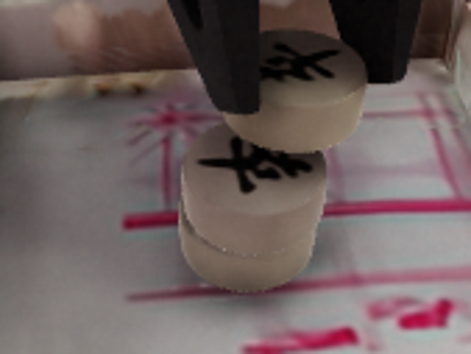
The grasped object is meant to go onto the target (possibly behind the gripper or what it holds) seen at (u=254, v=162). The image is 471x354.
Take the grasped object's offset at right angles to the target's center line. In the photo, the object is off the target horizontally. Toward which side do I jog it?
The left side

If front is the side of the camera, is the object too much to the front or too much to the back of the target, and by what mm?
Too much to the back, 11.1 mm.

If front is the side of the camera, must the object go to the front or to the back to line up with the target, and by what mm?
To the front, 11.1 mm.

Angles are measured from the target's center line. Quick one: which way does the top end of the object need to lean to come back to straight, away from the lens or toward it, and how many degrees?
Toward the lens, 2.9°

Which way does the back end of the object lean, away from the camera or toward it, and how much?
Away from the camera, 2.9 degrees.
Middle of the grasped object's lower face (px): (291, 111)
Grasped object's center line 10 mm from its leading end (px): (295, 65)
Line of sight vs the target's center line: 48.2°
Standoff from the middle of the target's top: 3.3 mm
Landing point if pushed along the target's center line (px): (290, 124)
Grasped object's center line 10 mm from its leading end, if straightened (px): (294, 67)
